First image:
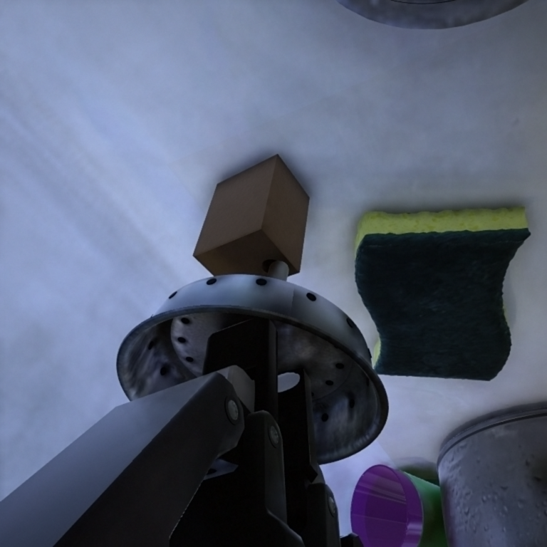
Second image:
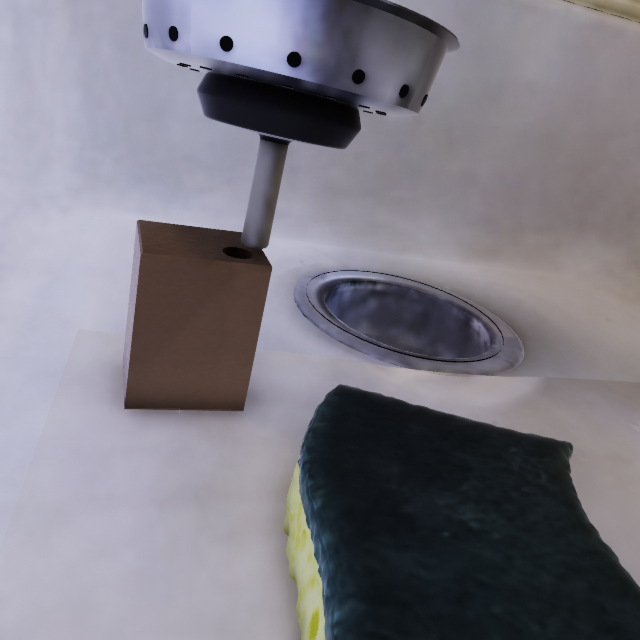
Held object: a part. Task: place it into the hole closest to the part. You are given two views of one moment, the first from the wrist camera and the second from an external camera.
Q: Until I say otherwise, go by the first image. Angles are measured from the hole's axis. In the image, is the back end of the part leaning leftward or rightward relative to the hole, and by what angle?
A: Leftward, 2°
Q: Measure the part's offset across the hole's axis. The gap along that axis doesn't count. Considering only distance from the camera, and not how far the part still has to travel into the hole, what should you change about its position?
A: Move it farther from the camera
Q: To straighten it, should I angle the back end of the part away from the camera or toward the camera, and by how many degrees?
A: Away from the camera, 6 degrees
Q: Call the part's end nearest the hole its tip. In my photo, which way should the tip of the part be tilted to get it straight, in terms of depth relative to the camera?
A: Toward the camera
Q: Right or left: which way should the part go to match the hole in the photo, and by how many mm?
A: Left, 2.8 mm
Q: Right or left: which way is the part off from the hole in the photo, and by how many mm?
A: Right, 2.8 mm
